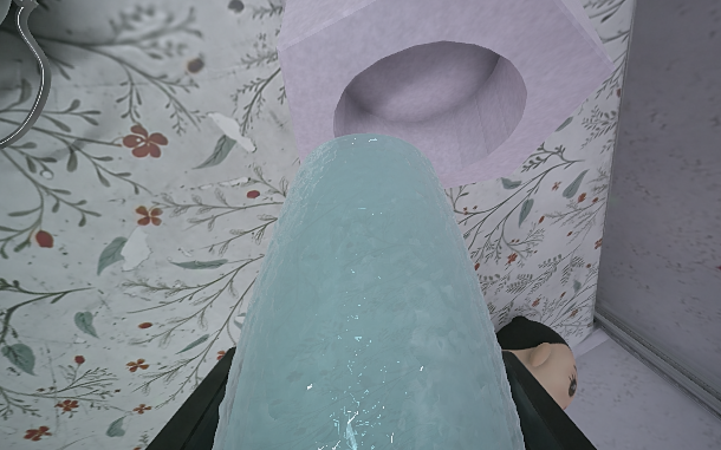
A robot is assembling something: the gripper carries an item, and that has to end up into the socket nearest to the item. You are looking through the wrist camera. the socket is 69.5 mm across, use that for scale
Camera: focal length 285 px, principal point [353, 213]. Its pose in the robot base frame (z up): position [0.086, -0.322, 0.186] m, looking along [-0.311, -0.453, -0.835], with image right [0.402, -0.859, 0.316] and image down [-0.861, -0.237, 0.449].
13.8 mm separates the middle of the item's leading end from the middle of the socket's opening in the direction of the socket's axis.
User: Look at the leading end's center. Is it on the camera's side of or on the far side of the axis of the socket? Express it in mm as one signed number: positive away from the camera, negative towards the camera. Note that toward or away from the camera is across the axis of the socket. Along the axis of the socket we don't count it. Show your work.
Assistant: Leading end at [365, 176], socket at [423, 129]
Gap along the axis ≈ 13.8 mm
Pushed straight in, it lands at [365, 149]
Its miss has a component of 15.1 px away from the camera
Scale that way ≈ 1.62 px/mm
Offset = 15.1 / 1.62 = 9.3 mm
Answer: 9.3
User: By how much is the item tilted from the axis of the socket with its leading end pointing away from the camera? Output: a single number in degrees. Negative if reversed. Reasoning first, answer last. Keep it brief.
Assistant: If it were straight, the item would be seen about 57° from end-on
It's seen about 56° from end-on
Its back end leans 57 - 56 = 1° towards the camera, so its leading end points away from the camera
Answer: 1
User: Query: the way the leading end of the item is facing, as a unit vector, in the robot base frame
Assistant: [0.63, -0.01, -0.77]
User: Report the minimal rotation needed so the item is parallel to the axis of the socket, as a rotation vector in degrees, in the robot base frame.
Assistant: [0, -2, 0]
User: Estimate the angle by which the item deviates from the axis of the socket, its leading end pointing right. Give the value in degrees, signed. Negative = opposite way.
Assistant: -1
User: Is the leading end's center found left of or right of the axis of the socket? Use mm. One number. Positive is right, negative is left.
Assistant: -23.4
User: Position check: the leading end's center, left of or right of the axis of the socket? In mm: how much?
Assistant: left, 23.4 mm
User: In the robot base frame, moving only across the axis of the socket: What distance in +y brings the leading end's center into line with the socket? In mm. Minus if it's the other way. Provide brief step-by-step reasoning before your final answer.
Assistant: Move right ≈ 23.4 mm, along [0.48, -0.77, 0.42]
Move away from the camera ≈ -9.3 mm, along [-0.58, -0.64, -0.51]
y: 23.4 × -0.77 + -9.3 × -0.64 = -12.1 mm
Answer: -12.1
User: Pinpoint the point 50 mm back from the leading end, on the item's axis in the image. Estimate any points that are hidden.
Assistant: [365, 304]
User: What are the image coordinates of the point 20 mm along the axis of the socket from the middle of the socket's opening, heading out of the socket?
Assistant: [427, 173]
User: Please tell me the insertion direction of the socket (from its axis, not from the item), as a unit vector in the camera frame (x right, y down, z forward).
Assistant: [0.02, -0.90, 0.43]
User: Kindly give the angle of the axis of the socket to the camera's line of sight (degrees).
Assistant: 49°
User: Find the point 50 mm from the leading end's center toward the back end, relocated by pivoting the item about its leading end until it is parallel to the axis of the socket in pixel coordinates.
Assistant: [364, 304]
